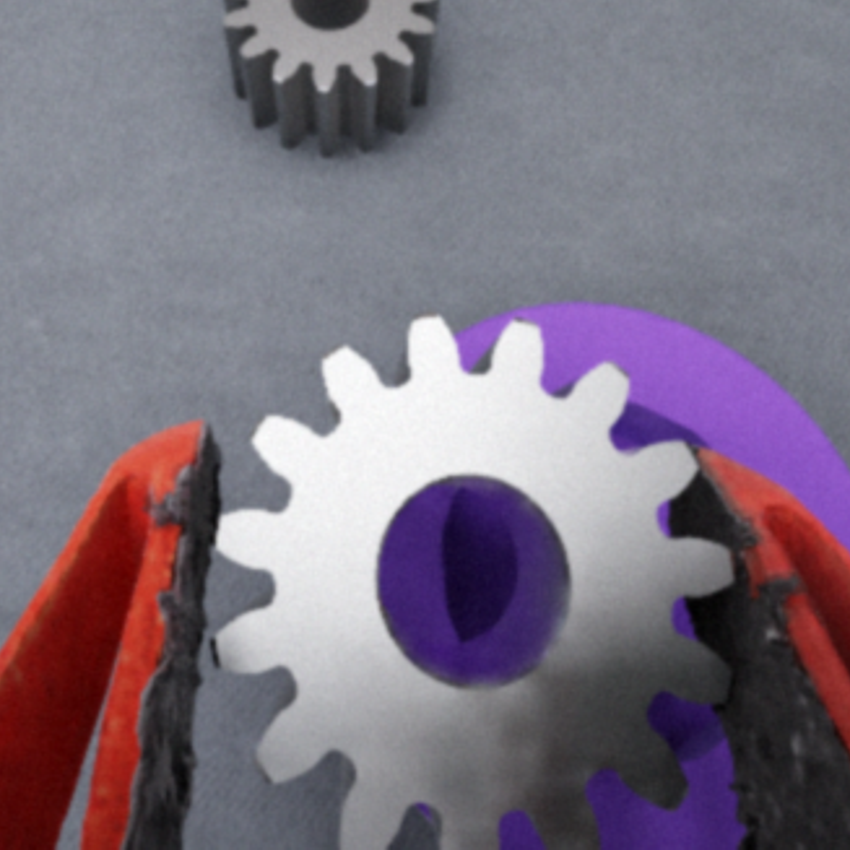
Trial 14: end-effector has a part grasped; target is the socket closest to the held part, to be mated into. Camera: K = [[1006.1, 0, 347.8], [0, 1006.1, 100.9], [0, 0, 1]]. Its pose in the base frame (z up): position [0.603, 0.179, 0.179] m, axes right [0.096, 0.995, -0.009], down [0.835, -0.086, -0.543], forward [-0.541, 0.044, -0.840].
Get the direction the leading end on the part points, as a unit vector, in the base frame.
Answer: [-0.19, 0.01, -0.98]
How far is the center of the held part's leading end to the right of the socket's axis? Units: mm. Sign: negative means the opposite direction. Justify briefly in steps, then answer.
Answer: Leading end at (444, 562), socket at (611, 566)
Gap along the axis ≈ 26.3 mm
Pushed straight in, it lands at (429, 595)
Its miss has a component of 183.8 px to the left
Scale that way ≈ 7.95 px/mm
Offset = 183.8 / 7.95 = 23.1 mm
So: -23.1
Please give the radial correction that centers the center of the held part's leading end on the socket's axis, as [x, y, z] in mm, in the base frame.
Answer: [-1.0, 23.3, 0.0]
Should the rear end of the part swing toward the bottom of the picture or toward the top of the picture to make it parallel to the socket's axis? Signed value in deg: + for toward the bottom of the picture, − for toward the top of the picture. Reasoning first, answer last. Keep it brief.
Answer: Leading end at (444, 562)
20 mm back along its center line: (465, 573)
If it were straight, that would be at (461, 525)
The difference has a component of 47.5 px toward the bottom of the picture
At about 12.66 px/mm, that's 47.5 / 12.66 = 3.8 mm
Its rear end leans asin(3.8 / 20) = 11° that way, so its leading end points toward the top of the picture
So: -11
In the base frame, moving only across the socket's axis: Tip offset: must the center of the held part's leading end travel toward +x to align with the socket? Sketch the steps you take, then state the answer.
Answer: Move to the right ≈ 23.1 mm, along [0.10, 1.00, 0.00]
Move toward the bottom of the picture ≈ -3.3 mm, along [1.00, -0.10, 0.00]
x: 23.1 × 0.1 + -3.3 × 1.0 = -1.0 mm
So: No
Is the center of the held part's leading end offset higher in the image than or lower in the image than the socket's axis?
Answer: Lower
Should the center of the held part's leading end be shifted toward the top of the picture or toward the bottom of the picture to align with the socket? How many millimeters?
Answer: 3.3 mm up
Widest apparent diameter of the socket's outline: 386 px
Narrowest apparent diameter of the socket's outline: 327 px
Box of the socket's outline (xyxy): [441, 397, 783, 766]
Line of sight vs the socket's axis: 15 deg
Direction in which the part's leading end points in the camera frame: [0.00, 0.38, 0.93]
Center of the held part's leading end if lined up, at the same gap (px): (663, 527)
